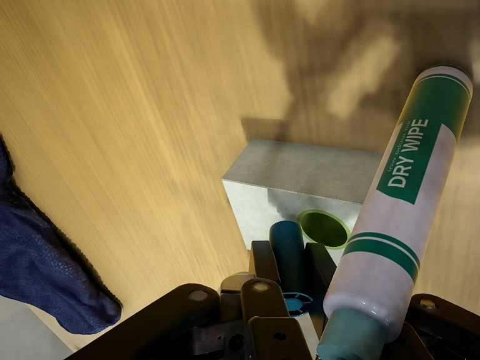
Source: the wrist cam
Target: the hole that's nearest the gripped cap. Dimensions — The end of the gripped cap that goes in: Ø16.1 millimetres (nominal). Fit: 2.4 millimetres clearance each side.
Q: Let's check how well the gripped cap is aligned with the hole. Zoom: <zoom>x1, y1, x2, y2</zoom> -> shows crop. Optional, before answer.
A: <zoom>160, 150, 370, 360</zoom>
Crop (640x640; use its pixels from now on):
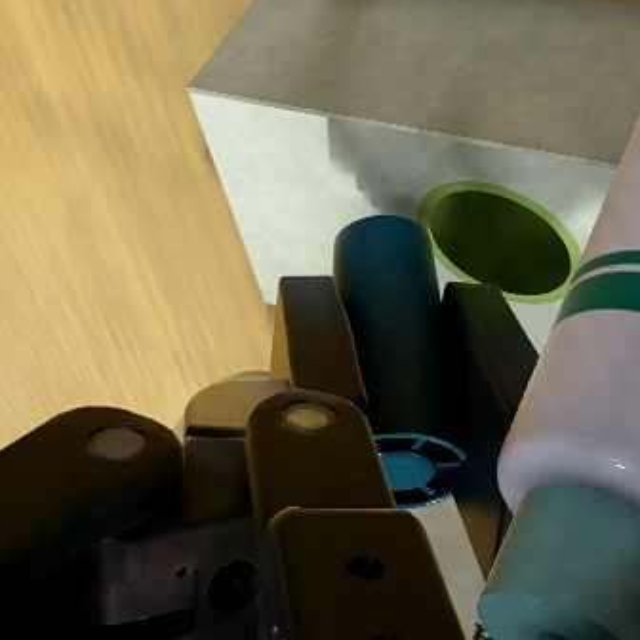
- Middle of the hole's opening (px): (498, 244)
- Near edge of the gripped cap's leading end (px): (394, 213)
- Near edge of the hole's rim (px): (522, 204)
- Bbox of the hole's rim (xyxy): [429, 190, 571, 295]
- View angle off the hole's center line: 54°
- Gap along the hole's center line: 7.5 mm
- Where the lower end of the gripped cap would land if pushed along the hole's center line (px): (403, 207)
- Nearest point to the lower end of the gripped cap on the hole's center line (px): (478, 284)

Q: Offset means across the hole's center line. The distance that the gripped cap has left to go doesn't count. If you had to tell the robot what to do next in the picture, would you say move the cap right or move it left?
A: I'd say move it right.

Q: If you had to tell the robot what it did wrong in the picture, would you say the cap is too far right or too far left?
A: I'd say it's too far left.

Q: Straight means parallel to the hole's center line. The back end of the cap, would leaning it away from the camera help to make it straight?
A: Yes

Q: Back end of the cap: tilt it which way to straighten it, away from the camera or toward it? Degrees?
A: Away from the camera, 9°

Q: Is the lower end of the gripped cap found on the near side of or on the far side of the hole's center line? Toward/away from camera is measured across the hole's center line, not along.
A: Far side

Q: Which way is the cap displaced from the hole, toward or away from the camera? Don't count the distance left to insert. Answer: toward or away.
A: away

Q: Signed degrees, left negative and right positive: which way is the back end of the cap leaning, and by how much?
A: +26°

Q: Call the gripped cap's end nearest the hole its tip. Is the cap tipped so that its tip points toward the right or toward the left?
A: Its tip points toward the left.
